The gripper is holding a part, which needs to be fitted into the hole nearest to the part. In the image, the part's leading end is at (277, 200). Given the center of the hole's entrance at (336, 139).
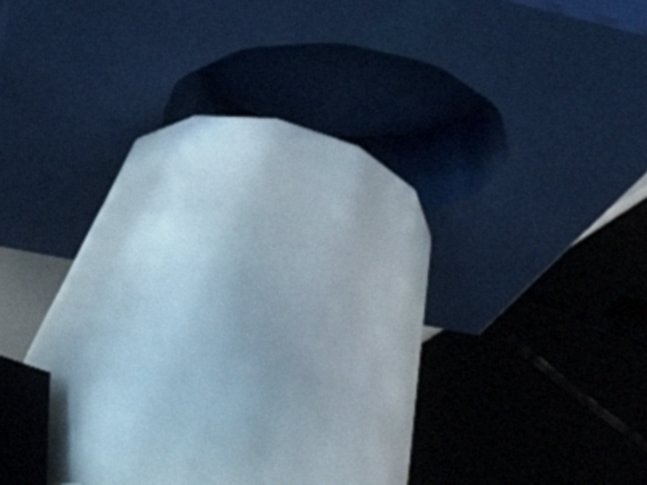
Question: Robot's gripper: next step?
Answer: Tilt the part's rear end 7° right and 2° farther from the camera, pivoting on its leading end. Shift the part 5.8 mm right and 10.6 mm closer to the camera. Then push it straight in.
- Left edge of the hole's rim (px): (160, 120)
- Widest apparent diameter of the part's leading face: 313 px
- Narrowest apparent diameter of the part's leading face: 153 px
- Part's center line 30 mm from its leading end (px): (204, 460)
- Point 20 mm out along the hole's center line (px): (316, 311)
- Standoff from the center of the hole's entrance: 3.0 mm
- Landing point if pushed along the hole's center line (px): (281, 177)
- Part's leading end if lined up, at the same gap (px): (333, 163)
